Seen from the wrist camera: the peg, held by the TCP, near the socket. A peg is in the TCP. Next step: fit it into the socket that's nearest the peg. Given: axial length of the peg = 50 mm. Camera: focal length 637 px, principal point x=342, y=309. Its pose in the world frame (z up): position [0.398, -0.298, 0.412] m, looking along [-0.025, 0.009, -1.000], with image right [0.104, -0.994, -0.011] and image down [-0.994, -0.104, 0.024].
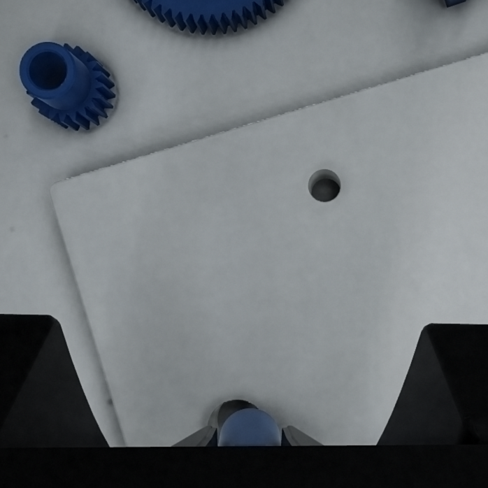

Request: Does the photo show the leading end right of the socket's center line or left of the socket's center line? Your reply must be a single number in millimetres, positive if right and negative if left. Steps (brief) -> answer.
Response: Leading end at x=250, y=436, socket at x=236, y=429
Gap along the axis ≈ 8.4 mm
Pushed straight in, it lands at x=254, y=430
Its miss has a component of 17.7 px right
Scale that way ≈ 3.51 px/mm
Offset = 17.7 / 3.51 = 5.0 mm
Answer: 5.0
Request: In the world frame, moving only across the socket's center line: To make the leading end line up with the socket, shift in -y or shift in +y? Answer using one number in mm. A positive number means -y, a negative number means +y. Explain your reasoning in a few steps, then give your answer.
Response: Move right ≈ -5.0 mm, along [0.10, -0.99, 0.00]
Move down in the image ≈ -0.2 mm, along [-0.99, -0.10, 0.00]
y: -5.0 × -0.99 + -0.2 × -0.1 = 5.0 mm
Answer: -5.0
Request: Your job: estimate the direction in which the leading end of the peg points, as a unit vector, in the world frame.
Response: [0.03, 0.15, -0.99]
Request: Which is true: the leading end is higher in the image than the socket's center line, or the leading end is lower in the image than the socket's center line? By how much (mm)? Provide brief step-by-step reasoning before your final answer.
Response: Leading end at x=250, y=436, socket at x=236, y=429
Gap along the axis ≈ 8.4 mm
Pushed straight in, it lands at x=254, y=430
Its miss has a component of 0.8 px down in the image
Scale that way ≈ 3.5 px/mm
Offset = 0.8 / 3.5 = 0.2 mm
Answer: Lower, 0.2 mm
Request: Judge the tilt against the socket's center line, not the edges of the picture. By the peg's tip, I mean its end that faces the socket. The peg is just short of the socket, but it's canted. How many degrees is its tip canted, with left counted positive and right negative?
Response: +8°
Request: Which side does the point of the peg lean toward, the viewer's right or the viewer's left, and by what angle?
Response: The viewer's left, 8°
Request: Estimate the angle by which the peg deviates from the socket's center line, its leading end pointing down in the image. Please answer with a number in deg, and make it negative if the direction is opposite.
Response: -3
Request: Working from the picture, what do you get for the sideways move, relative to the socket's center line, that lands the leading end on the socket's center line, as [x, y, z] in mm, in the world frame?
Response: [-0.3, 5.0, 0.0]
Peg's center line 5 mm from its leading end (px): x=249, y=441
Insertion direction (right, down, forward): [0.01, -0.02, 1.00]
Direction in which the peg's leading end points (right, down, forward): [-0.13, -0.07, 0.99]
